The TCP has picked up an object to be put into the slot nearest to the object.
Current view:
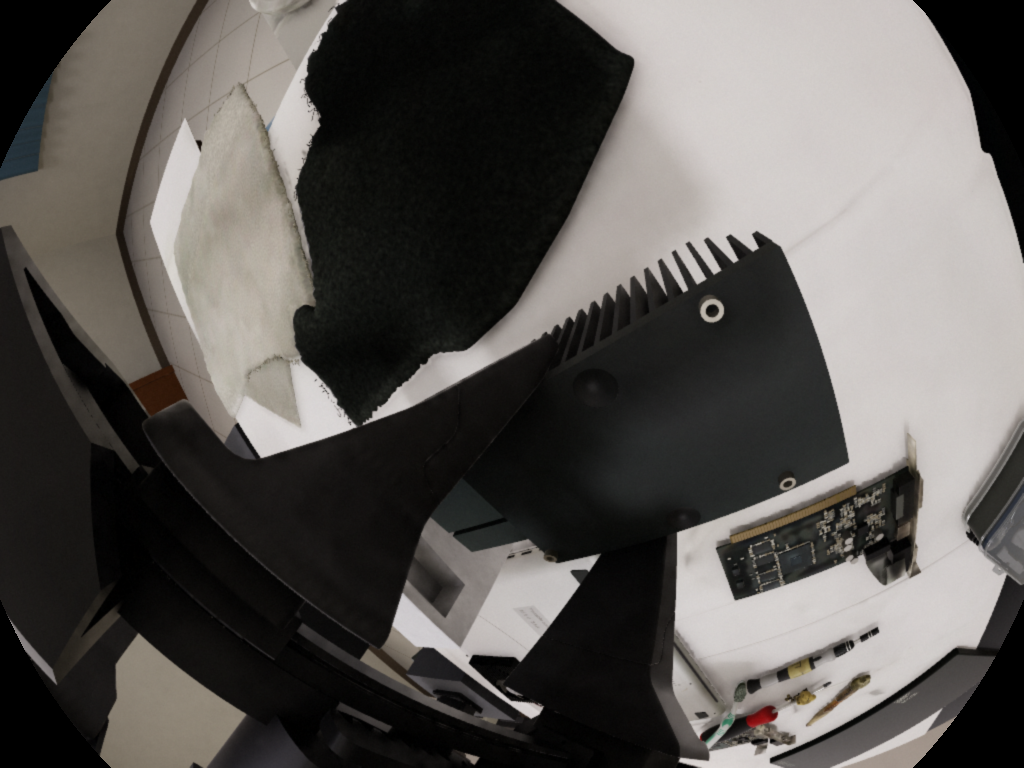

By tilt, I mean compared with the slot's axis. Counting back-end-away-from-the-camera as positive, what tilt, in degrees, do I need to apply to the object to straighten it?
4 degrees
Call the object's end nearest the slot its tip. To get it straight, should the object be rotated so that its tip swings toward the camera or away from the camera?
Toward the camera
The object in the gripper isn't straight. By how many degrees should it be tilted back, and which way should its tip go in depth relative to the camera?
4°, tip toward the camera
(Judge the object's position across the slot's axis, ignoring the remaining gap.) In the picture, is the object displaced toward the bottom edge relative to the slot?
No
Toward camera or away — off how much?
3.4 mm toward the camera.
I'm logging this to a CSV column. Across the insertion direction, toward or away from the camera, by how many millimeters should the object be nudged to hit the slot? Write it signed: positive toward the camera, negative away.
-3.4
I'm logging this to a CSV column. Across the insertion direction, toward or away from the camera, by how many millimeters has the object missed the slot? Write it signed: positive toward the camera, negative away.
3.4
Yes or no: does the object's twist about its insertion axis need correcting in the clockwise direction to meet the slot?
Yes
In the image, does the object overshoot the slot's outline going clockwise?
No.
